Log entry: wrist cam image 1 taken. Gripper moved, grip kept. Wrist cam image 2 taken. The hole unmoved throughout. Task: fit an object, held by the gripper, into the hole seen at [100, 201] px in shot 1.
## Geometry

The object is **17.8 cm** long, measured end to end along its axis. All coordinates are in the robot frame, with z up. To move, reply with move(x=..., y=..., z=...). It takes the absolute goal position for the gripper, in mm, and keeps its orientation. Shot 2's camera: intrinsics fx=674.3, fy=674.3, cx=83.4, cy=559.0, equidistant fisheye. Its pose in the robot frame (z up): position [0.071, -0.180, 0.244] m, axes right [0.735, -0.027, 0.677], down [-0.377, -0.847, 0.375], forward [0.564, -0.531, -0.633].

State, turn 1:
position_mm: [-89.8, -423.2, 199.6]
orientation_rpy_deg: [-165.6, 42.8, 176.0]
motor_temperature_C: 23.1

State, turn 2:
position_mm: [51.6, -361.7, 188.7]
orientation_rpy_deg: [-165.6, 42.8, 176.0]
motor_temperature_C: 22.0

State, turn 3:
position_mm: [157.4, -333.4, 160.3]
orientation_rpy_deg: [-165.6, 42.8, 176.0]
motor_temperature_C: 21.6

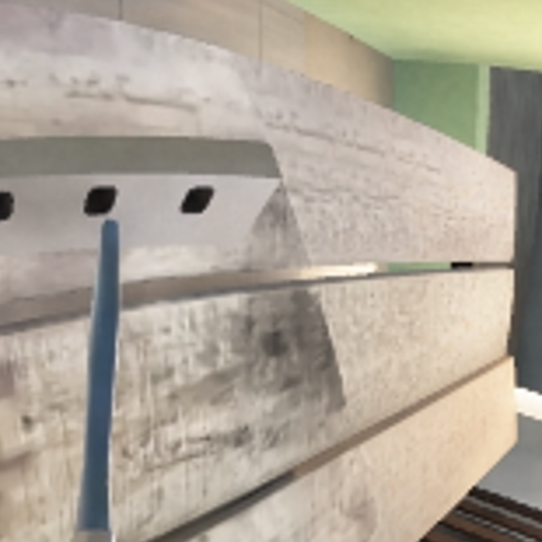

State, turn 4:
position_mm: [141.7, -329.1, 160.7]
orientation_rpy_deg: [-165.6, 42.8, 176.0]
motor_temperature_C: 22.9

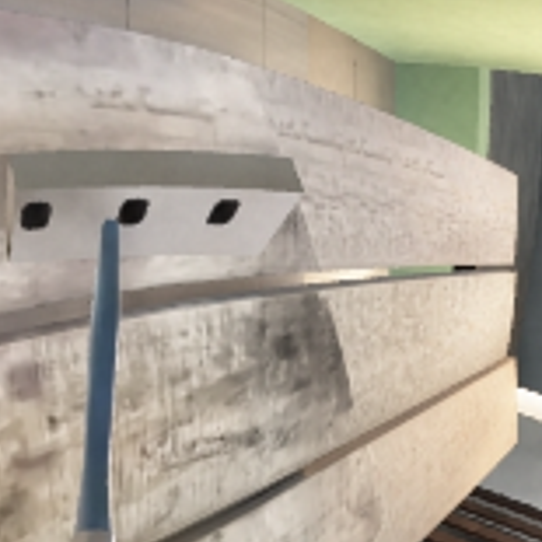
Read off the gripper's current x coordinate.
141.7 mm

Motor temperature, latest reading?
22.9 C

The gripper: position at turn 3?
[157.4, -333.4, 160.3]
